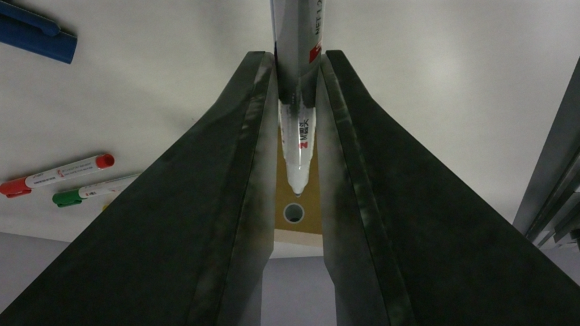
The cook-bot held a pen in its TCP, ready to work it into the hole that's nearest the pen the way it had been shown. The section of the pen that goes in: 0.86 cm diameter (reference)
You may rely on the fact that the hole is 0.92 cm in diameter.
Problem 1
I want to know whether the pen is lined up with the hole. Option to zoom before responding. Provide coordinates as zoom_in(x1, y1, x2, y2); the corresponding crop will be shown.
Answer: zoom_in(240, 150, 340, 250)
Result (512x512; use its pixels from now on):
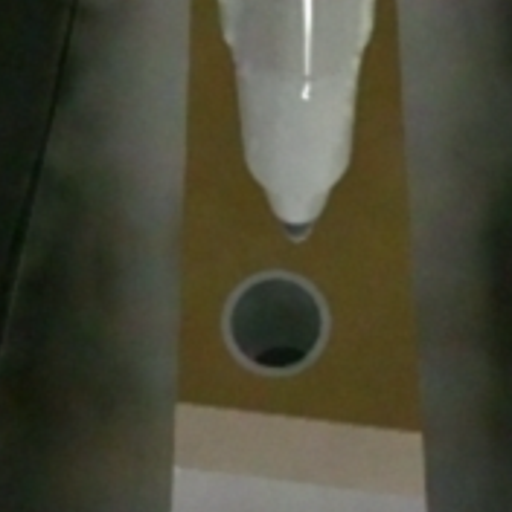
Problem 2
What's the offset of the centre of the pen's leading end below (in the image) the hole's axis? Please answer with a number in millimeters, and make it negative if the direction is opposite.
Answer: 0
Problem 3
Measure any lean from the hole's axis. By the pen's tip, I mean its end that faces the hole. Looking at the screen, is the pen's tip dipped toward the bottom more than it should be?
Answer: Yes
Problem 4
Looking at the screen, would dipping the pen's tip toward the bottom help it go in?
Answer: No
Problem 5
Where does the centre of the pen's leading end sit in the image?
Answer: (297, 233)
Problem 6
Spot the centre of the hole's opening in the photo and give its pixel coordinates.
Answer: (275, 322)
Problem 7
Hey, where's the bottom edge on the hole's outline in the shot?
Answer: (276, 367)
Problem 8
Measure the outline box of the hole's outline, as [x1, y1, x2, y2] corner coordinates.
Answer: [230, 278, 321, 367]
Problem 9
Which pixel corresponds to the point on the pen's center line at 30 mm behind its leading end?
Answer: (297, 61)
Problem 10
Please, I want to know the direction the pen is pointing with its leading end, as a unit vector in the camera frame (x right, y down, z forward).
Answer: [0.02, 0.48, 0.87]
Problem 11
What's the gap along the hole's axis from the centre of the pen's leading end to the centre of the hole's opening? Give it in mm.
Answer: Can't tell exactly from nearly end-on: probably 16 to 35 mm. A side view would settle it.
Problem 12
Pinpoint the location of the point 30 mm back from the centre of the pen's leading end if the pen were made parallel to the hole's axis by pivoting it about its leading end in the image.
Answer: (290, 106)
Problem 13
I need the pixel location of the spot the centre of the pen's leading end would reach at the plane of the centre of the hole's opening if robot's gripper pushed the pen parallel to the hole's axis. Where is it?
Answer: (302, 322)
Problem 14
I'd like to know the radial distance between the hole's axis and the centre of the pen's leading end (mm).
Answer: 3 mm
